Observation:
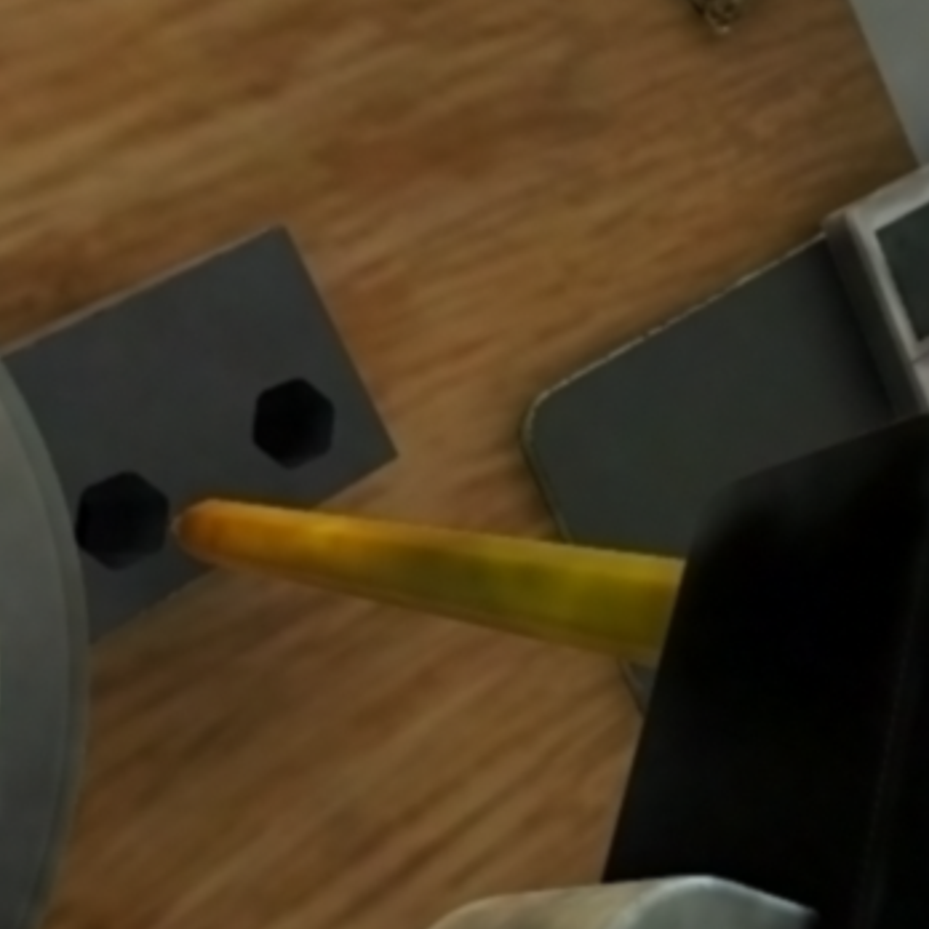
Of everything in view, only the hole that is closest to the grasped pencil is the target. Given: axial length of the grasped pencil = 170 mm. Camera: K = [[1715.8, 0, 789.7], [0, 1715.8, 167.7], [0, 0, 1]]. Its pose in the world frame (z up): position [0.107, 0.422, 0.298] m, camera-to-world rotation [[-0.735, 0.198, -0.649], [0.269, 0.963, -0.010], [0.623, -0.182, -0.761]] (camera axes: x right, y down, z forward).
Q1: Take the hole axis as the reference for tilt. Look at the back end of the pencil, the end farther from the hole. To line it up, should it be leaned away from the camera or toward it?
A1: Away
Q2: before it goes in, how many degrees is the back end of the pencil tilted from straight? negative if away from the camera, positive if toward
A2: +4°
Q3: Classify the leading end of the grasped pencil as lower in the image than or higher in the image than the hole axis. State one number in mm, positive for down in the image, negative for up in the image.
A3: 0.9
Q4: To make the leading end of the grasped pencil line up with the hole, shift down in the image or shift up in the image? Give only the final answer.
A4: up
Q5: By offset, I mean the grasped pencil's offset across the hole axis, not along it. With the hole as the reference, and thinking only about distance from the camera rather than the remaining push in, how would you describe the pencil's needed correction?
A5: Closer to the camera
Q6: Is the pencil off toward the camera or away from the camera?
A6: away from the camera
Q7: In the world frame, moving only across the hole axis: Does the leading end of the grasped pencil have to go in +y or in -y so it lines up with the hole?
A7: -y
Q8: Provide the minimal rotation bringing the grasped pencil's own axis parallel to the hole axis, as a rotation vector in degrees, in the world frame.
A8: [3, -5, 0]
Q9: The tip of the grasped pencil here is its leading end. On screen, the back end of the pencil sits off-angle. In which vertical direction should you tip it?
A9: Up
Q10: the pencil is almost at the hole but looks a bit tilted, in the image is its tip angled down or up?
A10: its tip is angled up.
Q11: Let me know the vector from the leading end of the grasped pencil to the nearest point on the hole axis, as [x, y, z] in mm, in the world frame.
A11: [2.7, -1.6, 0.0]
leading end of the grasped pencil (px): (169, 523)
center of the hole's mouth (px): (122, 520)
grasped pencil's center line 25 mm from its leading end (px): (227, 533)
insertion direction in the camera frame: [-0.62, 0.18, 0.76]
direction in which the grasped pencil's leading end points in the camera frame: [-0.57, 0.12, 0.81]
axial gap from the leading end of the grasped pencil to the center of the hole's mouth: 9.4 mm
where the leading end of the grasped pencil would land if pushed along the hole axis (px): (145, 525)
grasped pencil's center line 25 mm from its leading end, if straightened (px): (242, 518)
